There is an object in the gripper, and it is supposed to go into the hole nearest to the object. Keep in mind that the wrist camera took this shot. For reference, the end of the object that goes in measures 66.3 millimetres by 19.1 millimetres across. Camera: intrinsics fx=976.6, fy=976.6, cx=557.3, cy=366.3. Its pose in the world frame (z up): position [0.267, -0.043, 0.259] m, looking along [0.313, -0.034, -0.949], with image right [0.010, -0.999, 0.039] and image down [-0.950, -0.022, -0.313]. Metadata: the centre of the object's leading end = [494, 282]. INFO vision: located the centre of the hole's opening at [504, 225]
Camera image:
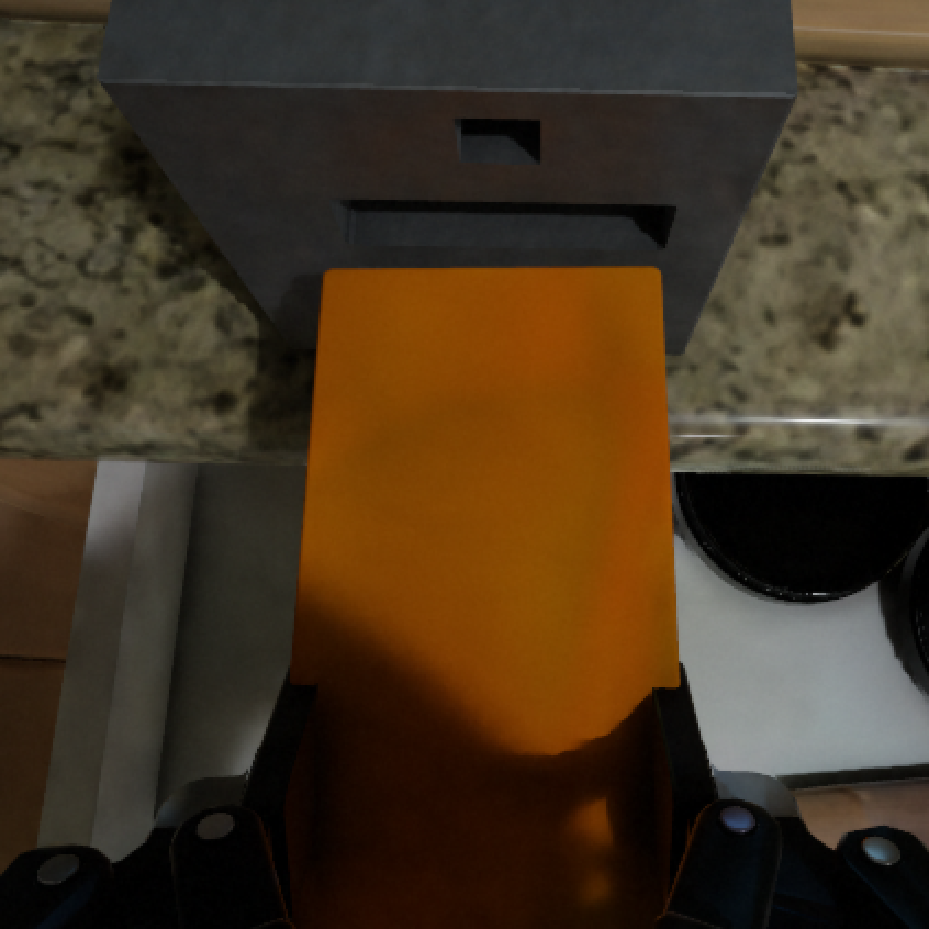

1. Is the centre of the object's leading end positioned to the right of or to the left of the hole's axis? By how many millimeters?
1.6 mm left
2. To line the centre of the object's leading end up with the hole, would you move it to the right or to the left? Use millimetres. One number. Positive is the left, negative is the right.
-1.6
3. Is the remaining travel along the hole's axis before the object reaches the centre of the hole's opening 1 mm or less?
no
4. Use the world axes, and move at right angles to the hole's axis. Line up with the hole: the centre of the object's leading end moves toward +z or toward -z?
+z
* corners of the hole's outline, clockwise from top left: [327, 198], [677, 205], [664, 250], [346, 244]
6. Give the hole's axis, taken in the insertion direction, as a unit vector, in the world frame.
[1.00, 0.00, 0.00]
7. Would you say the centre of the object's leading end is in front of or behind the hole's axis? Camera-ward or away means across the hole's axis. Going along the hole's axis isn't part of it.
behind
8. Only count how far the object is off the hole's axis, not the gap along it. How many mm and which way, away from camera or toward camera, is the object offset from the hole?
3.7 mm away from the camera.
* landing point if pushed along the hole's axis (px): [496, 233]
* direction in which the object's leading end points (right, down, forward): [-0.01, -0.96, 0.29]
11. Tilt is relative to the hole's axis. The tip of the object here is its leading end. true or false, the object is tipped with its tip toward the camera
true
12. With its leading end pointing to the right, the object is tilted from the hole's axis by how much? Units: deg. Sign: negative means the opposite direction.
-1
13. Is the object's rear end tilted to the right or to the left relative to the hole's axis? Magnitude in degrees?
1 degree right
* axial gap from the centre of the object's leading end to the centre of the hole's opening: 10.8 mm
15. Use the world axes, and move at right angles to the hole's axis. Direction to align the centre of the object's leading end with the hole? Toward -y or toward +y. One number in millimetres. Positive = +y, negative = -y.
-1.7
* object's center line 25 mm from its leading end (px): [493, 401]
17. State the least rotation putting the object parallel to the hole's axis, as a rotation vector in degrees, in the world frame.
[0, 2, -1]
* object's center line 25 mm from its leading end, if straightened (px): [491, 400]
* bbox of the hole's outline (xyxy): [327, 198, 677, 250]
